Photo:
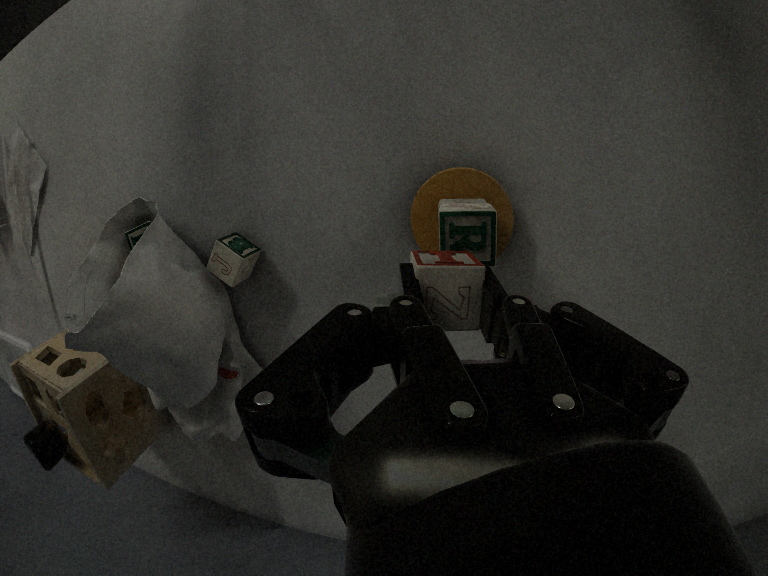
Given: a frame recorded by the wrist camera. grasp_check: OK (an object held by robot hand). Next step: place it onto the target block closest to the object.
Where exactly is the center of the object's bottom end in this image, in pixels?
[439, 279]
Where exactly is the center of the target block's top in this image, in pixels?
[468, 239]
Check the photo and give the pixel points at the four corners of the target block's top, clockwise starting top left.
[437, 210], [497, 209], [496, 267], [439, 267]
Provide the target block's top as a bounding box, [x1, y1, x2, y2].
[437, 209, 497, 267]
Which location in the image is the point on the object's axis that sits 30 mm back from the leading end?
[449, 299]
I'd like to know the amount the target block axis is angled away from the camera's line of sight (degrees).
13°
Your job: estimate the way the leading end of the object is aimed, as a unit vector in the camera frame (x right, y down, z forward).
[-0.01, -0.31, 0.95]
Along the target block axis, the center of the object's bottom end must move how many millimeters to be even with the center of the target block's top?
Hard to tell from nearly end-on: roughly 7 to 27 mm. A look from the side would settle it.
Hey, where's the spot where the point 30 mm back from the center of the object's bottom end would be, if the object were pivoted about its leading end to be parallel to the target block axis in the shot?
[436, 301]
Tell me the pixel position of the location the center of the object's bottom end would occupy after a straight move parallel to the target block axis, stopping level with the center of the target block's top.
[439, 273]
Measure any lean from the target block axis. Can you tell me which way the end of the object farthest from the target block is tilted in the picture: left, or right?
Right
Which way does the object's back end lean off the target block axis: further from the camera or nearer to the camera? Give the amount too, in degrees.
Nearer, 1°
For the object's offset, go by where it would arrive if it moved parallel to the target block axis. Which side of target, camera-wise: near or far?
Far.
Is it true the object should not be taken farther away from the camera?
Yes
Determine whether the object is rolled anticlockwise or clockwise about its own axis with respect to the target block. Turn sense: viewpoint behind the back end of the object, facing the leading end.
Clockwise
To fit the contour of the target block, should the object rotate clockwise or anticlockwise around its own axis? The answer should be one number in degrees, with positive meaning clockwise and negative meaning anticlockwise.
-4
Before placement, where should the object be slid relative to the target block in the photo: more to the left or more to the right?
It should be slid more to the right.
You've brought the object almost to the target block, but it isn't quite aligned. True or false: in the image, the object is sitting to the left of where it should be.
True
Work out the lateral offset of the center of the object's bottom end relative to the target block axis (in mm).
24 mm
